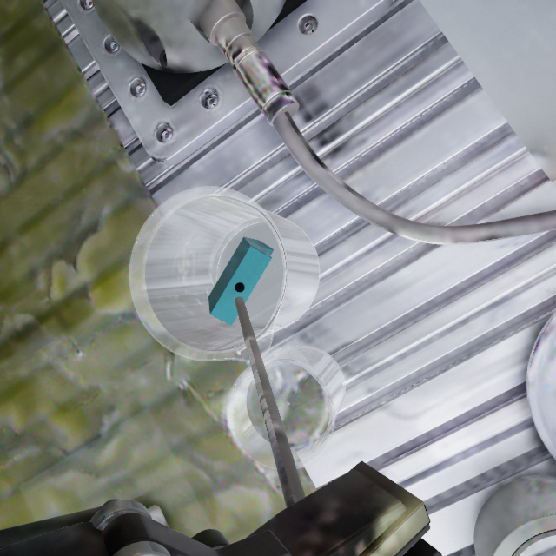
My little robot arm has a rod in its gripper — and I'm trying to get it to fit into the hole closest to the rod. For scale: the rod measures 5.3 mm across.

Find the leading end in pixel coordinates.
[238, 299]

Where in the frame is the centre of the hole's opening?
[239, 287]

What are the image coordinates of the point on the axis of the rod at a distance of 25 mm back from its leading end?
[242, 312]

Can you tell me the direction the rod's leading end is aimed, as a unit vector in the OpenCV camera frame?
[-0.16, -0.24, 0.96]

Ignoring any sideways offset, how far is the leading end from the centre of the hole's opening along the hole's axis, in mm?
Can't tell exactly from nearly end-on: probably 6 to 37 mm. A side view would help.

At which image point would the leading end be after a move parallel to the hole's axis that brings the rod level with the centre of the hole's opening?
[237, 295]

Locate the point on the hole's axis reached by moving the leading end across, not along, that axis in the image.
[241, 291]

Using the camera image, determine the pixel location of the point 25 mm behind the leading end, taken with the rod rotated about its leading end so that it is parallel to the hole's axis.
[242, 310]

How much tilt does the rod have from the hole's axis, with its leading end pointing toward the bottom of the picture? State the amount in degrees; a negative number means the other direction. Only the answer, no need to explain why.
-3.3

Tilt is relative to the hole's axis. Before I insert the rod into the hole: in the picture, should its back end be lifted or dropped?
Lifted

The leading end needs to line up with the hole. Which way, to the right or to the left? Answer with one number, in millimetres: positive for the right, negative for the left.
1.6

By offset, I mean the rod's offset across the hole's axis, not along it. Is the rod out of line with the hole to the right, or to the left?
left

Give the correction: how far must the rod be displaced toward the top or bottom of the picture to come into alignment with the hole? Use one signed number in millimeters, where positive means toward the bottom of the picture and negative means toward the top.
-4.9 mm
